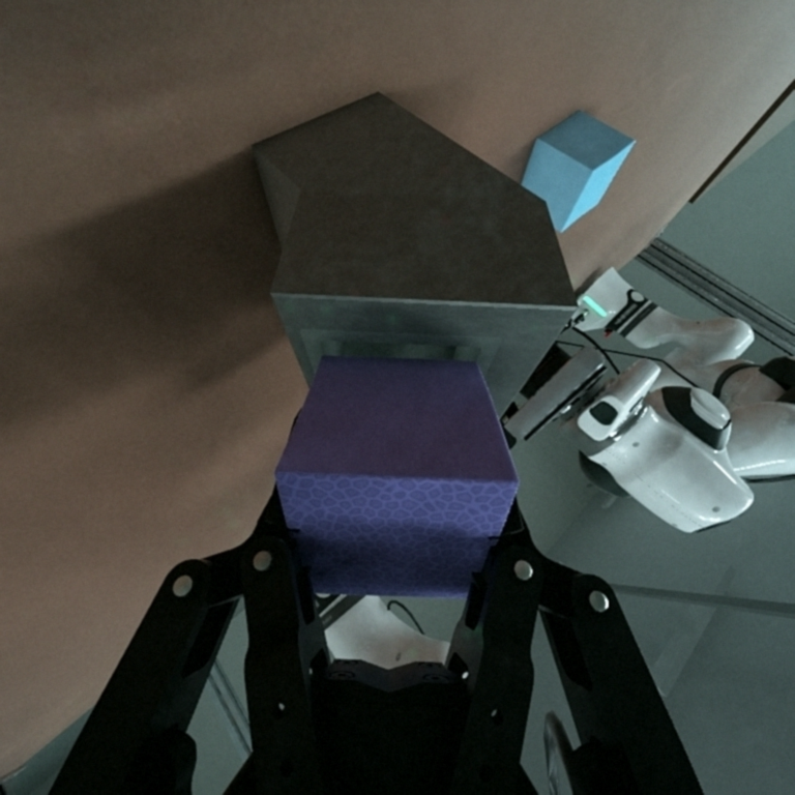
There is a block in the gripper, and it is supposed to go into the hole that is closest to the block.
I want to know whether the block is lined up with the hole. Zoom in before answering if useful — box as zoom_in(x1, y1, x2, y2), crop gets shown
zoom_in(250, 260, 630, 640)
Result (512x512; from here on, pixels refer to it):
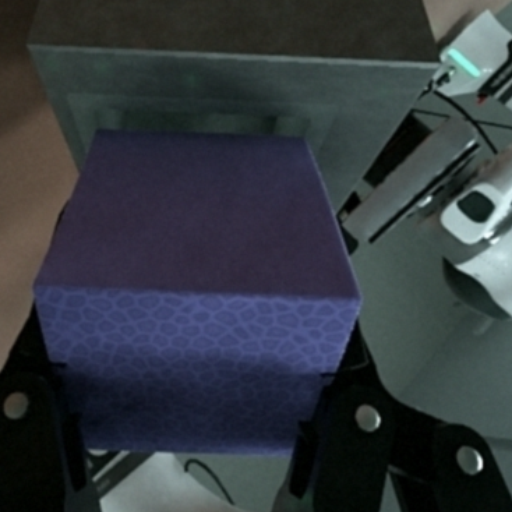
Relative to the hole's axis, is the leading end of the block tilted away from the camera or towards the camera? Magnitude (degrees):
26 deg away
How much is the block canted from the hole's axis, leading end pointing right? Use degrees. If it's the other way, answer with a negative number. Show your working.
Leading end at (197, 214)
50 mm back along its center line: (194, 348)
If it were straight, that would be at (190, 381)
The difference has a component of 2.1 px right
At about 3.96 px/mm, that's 2.1 / 3.96 = 0.5 mm
Its rear end leans asin(0.5 / 50) = 1° that way, so its leading end points left
=> -1
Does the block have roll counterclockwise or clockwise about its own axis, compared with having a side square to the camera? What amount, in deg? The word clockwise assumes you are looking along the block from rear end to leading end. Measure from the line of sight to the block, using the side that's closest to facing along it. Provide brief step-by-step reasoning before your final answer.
Across its leading end, its midline runs from (104, 210) to (289, 217)
Square to the camera, that would run from (104, 212) to (289, 216)
So it's rolled about 1° clockwise
=> 1 deg clockwise
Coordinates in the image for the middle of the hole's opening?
(199, 170)
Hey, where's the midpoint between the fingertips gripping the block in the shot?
(198, 211)
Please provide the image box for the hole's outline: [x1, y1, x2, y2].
[91, 108, 312, 213]
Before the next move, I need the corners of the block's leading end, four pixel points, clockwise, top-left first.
(95, 126), (306, 135), (276, 283), (111, 277)
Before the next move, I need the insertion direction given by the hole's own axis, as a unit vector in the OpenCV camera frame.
[0.03, -0.88, 0.48]
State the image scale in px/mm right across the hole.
2.9
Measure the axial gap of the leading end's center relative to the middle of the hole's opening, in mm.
16.9
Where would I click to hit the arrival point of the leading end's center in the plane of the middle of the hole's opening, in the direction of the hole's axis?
(198, 169)
